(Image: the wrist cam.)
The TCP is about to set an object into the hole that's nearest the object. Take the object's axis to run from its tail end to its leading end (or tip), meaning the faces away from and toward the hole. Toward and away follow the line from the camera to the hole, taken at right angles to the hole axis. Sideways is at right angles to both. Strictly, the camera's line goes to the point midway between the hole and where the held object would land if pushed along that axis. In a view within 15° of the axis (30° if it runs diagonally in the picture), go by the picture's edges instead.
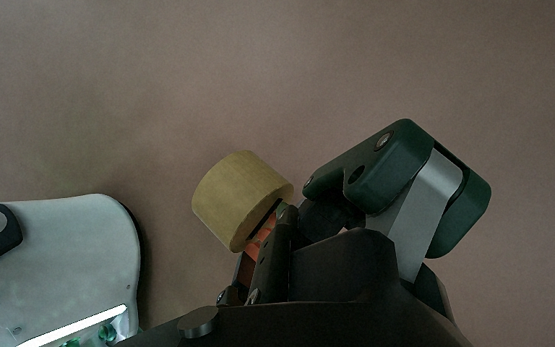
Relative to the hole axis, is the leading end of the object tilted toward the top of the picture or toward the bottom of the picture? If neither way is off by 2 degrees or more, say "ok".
ok
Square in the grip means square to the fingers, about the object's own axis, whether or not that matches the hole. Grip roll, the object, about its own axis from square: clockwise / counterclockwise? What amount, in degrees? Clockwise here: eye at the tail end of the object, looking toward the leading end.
1 degree clockwise
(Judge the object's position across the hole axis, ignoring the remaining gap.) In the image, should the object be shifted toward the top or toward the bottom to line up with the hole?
Toward the top
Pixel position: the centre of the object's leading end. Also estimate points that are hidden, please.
[260, 230]
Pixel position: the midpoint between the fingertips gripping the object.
[272, 240]
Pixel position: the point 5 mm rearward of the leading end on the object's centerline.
[266, 235]
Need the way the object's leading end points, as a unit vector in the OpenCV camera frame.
[-0.72, -0.59, 0.36]
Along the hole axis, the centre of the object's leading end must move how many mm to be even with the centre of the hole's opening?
2.7 mm
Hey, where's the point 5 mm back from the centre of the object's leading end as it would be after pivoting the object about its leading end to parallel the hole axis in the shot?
[266, 235]
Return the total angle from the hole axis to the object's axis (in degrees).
0
